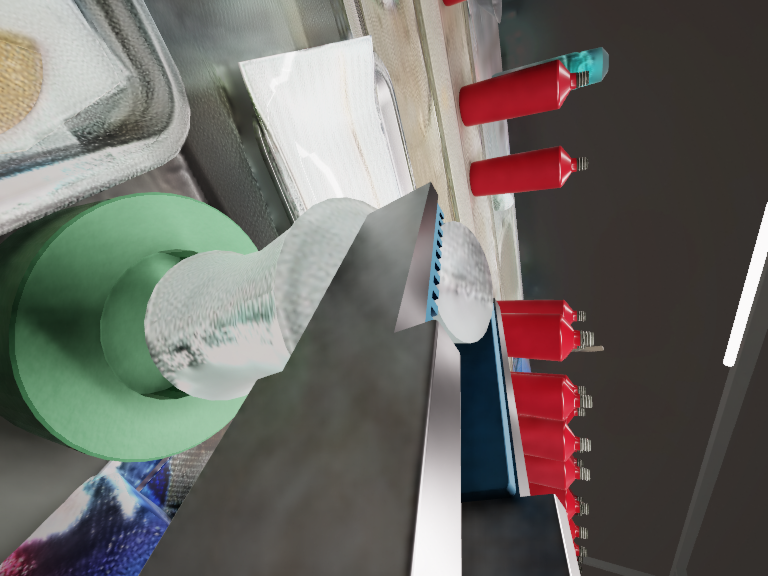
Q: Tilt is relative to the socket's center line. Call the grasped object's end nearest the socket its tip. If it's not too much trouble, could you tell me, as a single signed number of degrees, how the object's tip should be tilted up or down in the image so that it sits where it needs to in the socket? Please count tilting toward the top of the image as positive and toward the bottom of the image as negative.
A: +6°
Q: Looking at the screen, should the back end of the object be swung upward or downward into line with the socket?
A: downward
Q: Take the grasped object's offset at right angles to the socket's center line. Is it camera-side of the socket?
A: No.
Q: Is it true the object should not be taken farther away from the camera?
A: Yes
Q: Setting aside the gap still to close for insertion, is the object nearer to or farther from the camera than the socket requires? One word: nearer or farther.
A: farther
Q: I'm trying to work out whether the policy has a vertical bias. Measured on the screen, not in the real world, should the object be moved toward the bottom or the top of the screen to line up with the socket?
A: Bottom
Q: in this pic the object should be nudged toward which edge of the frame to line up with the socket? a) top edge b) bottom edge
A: b
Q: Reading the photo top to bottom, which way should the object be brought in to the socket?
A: Toward the bottom
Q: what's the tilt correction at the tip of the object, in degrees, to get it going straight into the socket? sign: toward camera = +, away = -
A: +15°
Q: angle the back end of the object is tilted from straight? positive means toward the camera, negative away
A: +15°
